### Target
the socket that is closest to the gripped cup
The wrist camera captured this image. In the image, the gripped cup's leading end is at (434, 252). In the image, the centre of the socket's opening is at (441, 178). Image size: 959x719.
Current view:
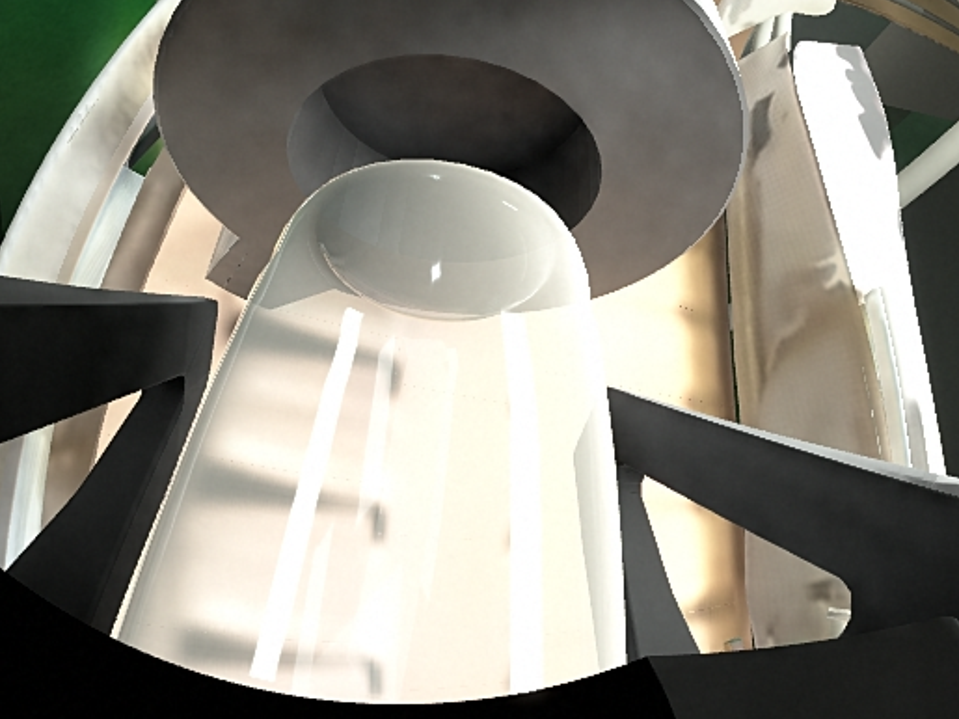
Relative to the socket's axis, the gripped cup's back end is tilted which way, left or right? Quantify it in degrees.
Left, 0.8 degrees
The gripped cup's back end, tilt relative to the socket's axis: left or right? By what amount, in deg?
Left, 0.8 degrees
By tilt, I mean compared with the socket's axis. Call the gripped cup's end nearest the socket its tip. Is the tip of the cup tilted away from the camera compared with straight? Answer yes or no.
yes
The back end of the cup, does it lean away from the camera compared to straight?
No
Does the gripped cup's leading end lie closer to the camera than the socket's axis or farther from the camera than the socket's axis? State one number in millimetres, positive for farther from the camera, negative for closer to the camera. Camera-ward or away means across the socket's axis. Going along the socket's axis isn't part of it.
0.1
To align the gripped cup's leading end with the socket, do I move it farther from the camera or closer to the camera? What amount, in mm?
Closer, 0.1 mm
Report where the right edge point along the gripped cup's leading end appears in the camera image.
(568, 272)
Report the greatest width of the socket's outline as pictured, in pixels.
316 px
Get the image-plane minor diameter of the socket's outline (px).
204 px
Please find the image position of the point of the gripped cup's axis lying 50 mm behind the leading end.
(389, 556)
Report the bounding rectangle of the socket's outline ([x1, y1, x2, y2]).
[286, 54, 600, 262]
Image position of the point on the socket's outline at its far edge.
(431, 260)
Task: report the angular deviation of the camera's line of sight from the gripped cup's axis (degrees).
53.1 degrees
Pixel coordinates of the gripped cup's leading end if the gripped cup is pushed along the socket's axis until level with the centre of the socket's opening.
(444, 179)
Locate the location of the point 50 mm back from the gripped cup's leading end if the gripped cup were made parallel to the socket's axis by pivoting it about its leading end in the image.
(394, 560)
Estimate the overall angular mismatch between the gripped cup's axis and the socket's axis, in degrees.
4.9 degrees
